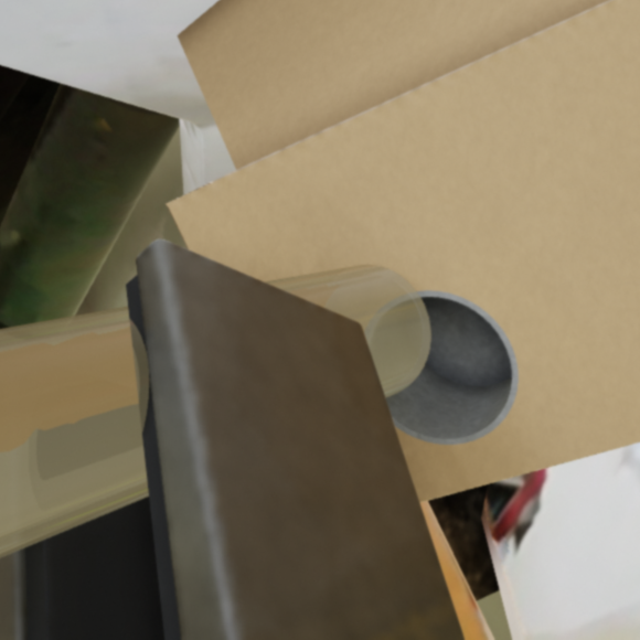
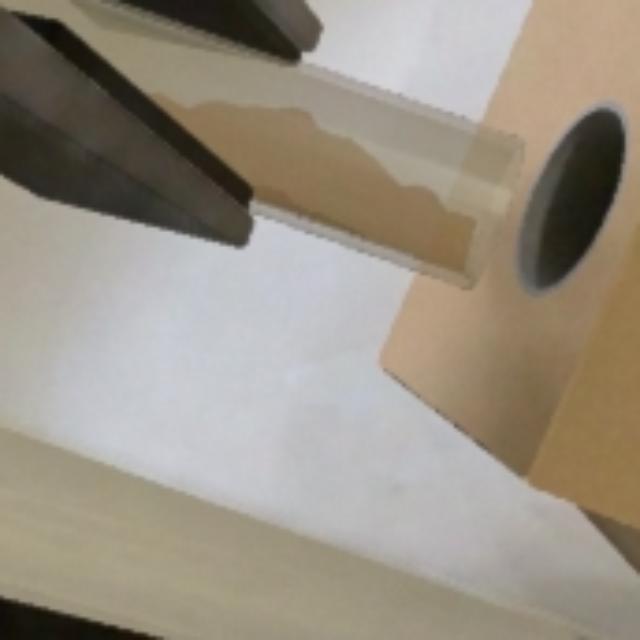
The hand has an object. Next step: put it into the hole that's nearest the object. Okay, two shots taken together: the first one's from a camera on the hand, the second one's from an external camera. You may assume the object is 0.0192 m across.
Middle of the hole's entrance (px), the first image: x=436, y=369
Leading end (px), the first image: x=371, y=330
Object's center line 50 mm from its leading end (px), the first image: x=139, y=398
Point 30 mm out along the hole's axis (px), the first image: x=367, y=463
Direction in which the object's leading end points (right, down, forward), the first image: [0.47, -0.07, 0.88]
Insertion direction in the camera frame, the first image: [0.32, -0.28, 0.90]
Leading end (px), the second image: x=497, y=214
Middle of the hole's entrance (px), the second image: x=570, y=198
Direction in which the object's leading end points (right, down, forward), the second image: [0.94, 0.33, -0.05]
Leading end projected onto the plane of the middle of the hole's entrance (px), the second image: x=524, y=226
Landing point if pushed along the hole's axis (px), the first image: x=379, y=321
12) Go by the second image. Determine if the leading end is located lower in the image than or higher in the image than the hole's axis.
Lower
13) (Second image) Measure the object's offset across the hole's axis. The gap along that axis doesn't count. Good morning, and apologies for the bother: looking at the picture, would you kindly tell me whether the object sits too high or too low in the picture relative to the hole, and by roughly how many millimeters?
Too low, by 5.1 mm
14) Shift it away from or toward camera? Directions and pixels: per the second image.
Toward
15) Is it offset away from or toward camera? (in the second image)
Away
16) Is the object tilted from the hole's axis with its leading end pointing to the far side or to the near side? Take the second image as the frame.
Near side
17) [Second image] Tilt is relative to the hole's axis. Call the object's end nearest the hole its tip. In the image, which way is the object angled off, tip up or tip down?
Tip up
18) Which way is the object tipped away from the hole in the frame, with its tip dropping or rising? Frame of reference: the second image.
rising
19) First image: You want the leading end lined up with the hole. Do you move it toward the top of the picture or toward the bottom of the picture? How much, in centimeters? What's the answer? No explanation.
Down, 0.63 cm
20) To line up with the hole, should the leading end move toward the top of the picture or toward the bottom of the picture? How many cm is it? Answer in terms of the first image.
Down, 0.63 cm
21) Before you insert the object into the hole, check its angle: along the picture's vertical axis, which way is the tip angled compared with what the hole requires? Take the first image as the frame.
Down
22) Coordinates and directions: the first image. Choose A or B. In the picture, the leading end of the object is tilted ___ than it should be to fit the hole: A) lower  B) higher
A
